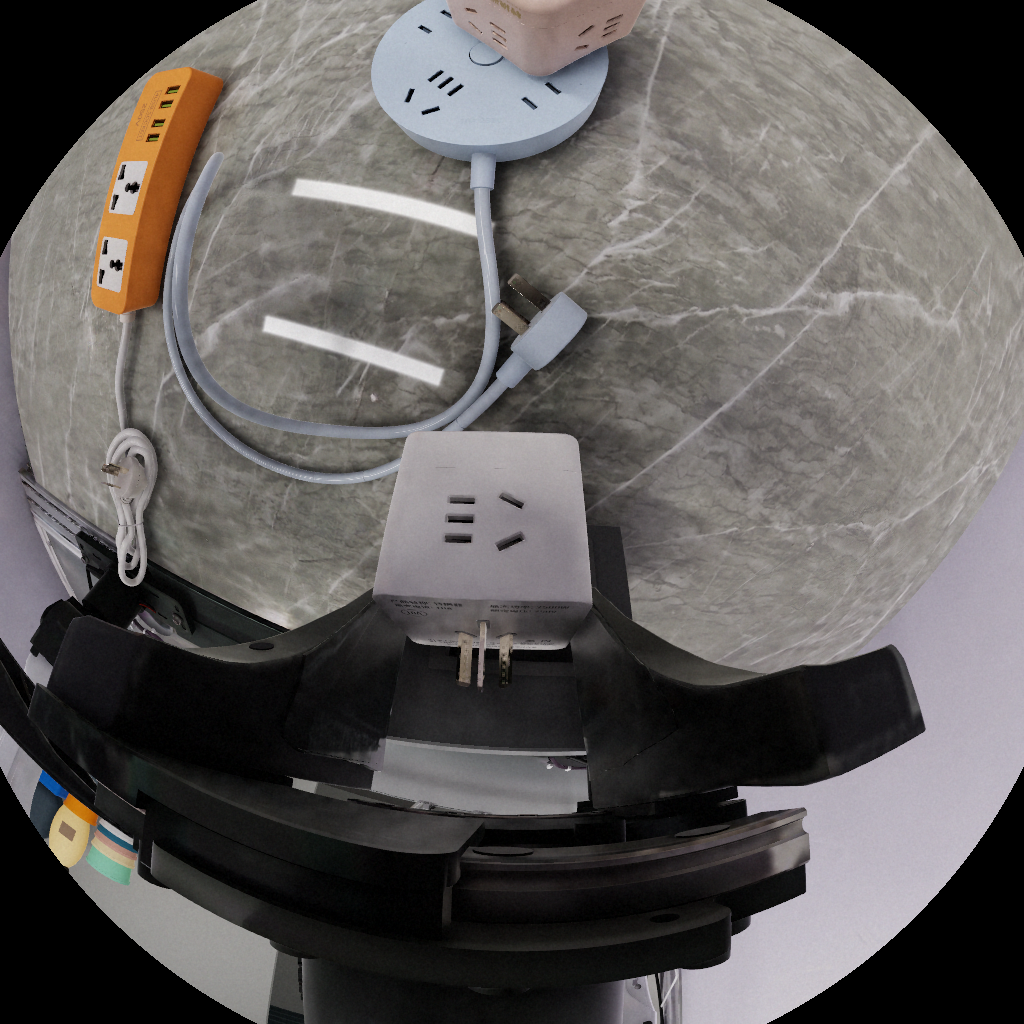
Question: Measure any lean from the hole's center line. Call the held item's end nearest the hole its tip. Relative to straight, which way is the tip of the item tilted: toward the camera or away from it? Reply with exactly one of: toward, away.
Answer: away

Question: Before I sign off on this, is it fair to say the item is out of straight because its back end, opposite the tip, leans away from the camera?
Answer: No

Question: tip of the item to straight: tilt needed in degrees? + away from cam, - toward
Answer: -7°

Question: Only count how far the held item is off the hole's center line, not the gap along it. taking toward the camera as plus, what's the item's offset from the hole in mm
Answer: +1.3 mm

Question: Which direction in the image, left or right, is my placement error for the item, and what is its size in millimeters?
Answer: Left, 12.6 mm

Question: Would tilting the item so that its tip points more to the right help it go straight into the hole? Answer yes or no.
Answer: no

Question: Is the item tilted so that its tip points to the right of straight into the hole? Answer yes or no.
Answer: yes

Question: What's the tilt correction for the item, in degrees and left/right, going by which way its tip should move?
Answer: 3° left
